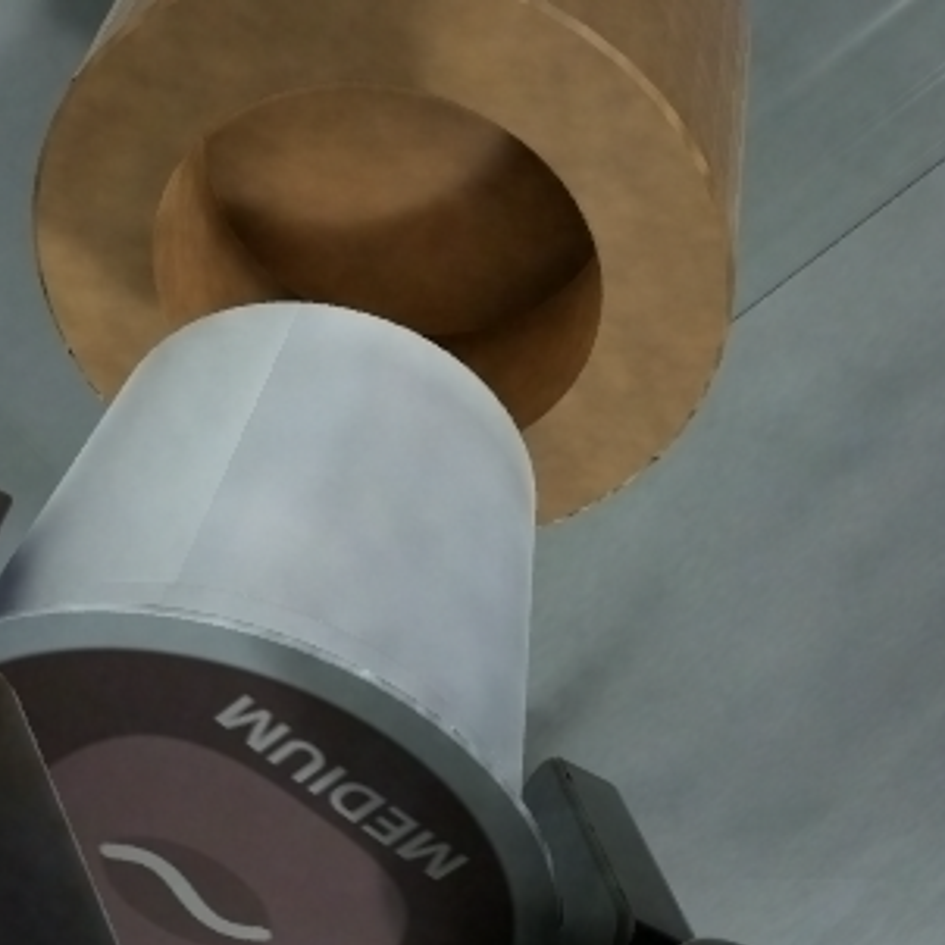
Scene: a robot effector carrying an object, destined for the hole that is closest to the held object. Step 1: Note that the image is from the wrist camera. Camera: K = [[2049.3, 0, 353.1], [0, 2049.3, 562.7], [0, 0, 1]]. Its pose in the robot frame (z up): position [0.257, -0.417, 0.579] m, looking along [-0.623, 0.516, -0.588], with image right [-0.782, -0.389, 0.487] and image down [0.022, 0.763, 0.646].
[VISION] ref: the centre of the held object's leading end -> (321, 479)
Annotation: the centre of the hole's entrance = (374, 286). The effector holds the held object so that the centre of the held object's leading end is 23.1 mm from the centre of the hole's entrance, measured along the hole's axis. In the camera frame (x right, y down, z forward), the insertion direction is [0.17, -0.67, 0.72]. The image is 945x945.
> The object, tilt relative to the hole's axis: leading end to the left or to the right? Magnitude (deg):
1.4 degrees right
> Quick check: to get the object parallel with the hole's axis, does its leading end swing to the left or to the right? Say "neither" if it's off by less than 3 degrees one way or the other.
neither
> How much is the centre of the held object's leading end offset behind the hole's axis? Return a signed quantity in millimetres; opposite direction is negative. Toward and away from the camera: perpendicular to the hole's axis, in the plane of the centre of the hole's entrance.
3.6
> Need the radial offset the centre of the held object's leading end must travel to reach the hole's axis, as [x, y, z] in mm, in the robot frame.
[1.0, -3.4, 0.1]
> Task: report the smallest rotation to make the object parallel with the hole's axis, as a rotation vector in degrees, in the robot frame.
[0, -1, 0]
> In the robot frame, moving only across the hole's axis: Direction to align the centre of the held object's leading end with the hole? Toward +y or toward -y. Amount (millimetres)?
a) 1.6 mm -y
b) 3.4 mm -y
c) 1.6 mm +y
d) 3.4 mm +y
b
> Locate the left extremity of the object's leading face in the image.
(113, 416)
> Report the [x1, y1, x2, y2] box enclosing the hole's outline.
[152, 83, 600, 462]
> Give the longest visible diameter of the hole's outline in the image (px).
456
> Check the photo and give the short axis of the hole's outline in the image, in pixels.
370
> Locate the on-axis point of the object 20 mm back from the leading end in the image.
(267, 644)
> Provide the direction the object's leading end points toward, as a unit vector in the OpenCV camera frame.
[0.19, -0.66, 0.72]
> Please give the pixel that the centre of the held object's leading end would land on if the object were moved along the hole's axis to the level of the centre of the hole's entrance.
(367, 317)
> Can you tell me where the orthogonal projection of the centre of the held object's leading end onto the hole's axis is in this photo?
(328, 447)
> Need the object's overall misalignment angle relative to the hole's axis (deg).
1.5
